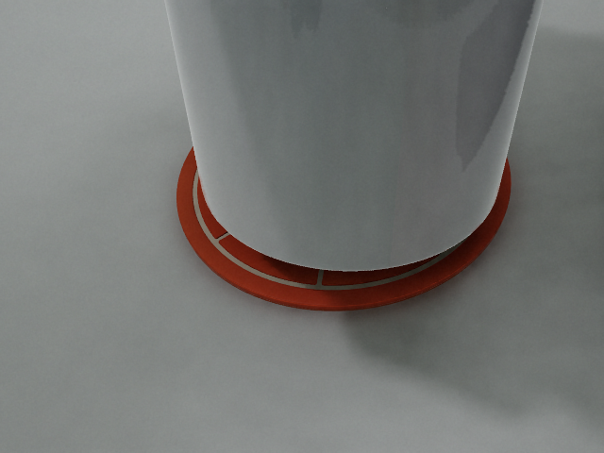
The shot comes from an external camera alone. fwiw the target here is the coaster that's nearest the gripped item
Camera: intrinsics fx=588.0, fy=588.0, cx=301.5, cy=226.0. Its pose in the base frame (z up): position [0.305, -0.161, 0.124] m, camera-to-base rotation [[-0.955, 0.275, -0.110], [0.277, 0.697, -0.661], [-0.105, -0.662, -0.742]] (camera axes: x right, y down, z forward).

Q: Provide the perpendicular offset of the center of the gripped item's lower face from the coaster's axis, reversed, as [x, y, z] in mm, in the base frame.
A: [-1.5, -14.0, 0.0]
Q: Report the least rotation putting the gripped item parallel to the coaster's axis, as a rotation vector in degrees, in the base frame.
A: [-7, 6, 0]
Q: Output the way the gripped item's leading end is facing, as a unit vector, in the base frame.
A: [0.10, 0.12, -0.99]
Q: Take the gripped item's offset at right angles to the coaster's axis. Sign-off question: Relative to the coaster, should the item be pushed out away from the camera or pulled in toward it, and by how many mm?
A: Out away from the camera, 13.9 mm
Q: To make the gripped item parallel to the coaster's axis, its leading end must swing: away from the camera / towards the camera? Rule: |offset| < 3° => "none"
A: Away
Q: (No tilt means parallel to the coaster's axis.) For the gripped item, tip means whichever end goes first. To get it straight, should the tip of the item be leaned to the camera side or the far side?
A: Lean it 8° to the far side.
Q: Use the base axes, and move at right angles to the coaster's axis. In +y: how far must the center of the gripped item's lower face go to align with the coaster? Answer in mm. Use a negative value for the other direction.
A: -14.0
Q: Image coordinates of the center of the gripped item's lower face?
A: [347, 174]
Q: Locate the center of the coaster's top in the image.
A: [338, 167]
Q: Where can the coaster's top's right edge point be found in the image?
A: [507, 154]
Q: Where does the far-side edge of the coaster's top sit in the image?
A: [332, 73]
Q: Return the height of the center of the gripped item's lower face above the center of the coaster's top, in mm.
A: 10.0
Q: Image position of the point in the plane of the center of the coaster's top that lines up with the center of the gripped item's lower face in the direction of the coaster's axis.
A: [349, 200]
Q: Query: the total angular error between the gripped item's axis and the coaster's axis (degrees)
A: 9
